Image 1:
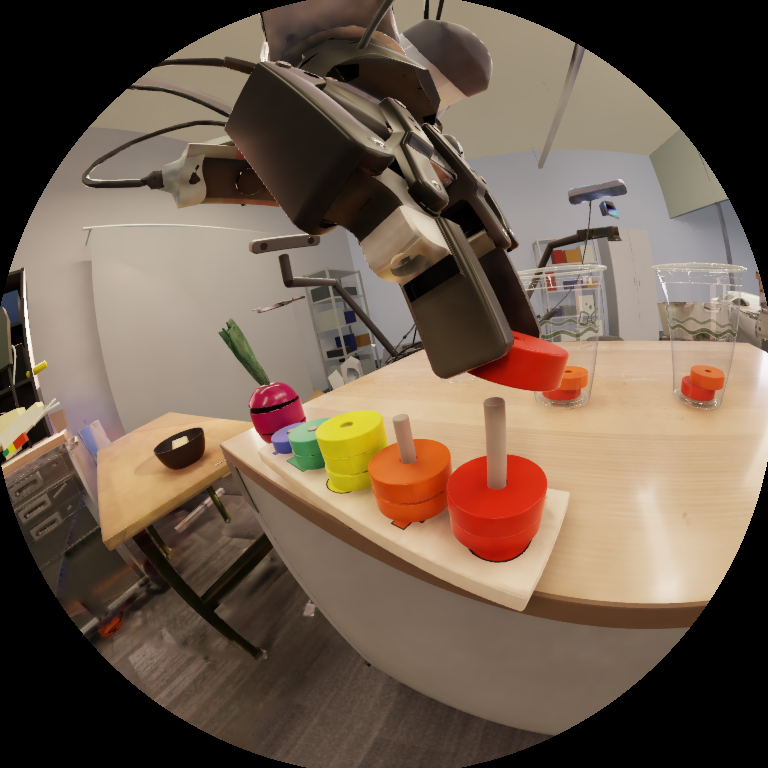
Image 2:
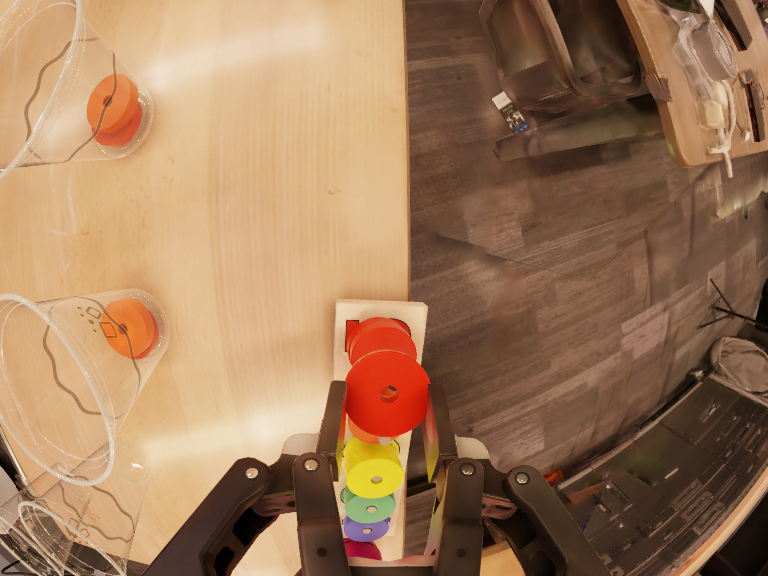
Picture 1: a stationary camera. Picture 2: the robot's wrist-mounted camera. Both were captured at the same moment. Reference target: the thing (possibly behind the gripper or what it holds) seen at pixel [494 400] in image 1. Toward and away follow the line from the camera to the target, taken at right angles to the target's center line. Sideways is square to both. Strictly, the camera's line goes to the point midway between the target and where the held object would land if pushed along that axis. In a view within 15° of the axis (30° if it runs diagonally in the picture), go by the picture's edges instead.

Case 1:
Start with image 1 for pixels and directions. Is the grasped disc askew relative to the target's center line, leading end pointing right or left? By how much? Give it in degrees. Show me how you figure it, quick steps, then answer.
Leading end at (504, 368)
10 mm back along its center line: (511, 336)
If it were straight, that would be at (500, 336)
The difference has a component of 10.5 px right
At about 3.22 px/mm, that's 10.5 / 3.22 = 3.3 mm
Its back end leans asin(3.3 / 10) = 19° that way, so its leading end points left
Answer: left, 19°
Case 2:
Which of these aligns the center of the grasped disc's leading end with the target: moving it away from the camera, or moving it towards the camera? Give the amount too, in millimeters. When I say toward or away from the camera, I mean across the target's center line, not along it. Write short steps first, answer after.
Image 1: leading end at (504, 368), target at (494, 400)
Image 2: leading end at (386, 390), target at (396, 385)
Let g be the gap along the axis, d the offset away from image 1's camera, and s the offset to the right in image 1
s ≈ 4.0 mm
In image 1 it looks 9.6 mm out along the axis: 0.93 g + 0.37 d - 0.01 s = 9.6
In image 2 it looks -4.8 mm across the axis (right is positive): -1.0 d + 0.03 s = -4.8
Solving: g = 8.4 mm, d = 4.9 mm
Answer: towards, 4.9 mm
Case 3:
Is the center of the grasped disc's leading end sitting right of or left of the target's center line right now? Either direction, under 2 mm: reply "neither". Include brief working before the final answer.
Leading end at (504, 368), target at (494, 400)
Gap along the axis ≈ 8.4 mm
Pushed straight on, it lands at (506, 393)
Its miss has a component of 12.5 px right
Scale that way ≈ 3.14 px/mm
Offset = 12.5 / 3.14 = 4.0 mm
Answer: right
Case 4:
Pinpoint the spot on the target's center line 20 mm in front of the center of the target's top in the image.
(487, 334)
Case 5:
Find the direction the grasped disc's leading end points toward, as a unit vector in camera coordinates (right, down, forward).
[-0.11, 0.92, 0.37]
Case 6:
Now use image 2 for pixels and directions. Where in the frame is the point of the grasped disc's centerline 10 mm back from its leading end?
(387, 395)
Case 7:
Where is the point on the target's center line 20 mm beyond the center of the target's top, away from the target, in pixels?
(404, 407)
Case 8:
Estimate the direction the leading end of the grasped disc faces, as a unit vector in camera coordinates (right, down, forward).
[-0.04, 0.10, 0.99]
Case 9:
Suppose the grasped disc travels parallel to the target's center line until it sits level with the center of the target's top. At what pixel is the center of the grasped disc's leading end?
(383, 381)
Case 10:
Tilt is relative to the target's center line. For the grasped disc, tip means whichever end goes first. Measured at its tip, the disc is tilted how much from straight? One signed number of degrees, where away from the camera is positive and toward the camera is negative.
+19°
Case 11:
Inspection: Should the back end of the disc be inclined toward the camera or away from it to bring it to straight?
The back end should be inclined 19° away from the camera.
